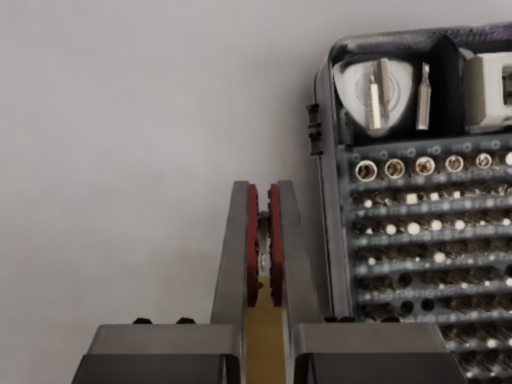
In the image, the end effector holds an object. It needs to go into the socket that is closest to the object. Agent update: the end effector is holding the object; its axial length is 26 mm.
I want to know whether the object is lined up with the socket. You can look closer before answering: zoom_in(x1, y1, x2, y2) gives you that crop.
zoom_in(200, 170, 340, 310)
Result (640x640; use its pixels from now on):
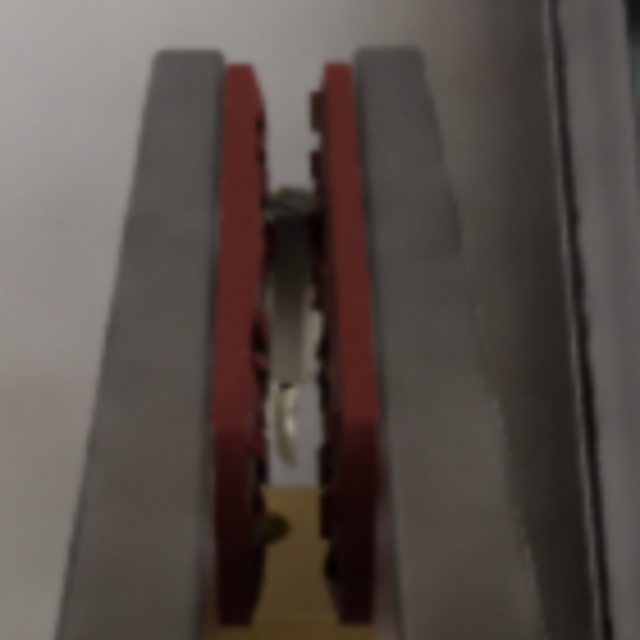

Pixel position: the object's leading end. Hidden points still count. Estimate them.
(283, 456)

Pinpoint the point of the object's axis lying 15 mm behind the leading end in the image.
(287, 313)

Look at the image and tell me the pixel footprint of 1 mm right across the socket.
12.0

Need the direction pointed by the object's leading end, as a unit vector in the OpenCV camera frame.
[-0.01, 0.86, 0.51]

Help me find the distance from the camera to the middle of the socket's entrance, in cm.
15.1 cm

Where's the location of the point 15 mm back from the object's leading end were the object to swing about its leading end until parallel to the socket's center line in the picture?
(274, 290)

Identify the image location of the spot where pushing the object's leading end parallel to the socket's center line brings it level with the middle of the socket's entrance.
(286, 514)

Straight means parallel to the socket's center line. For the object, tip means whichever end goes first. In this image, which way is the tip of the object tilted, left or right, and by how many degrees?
Left, 3.5 degrees

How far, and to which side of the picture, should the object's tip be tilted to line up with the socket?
3.5° to the right

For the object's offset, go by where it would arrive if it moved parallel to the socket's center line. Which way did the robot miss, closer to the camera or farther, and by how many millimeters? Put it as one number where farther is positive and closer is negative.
+2.1 mm

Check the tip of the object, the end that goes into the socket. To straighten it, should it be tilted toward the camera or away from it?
Toward the camera
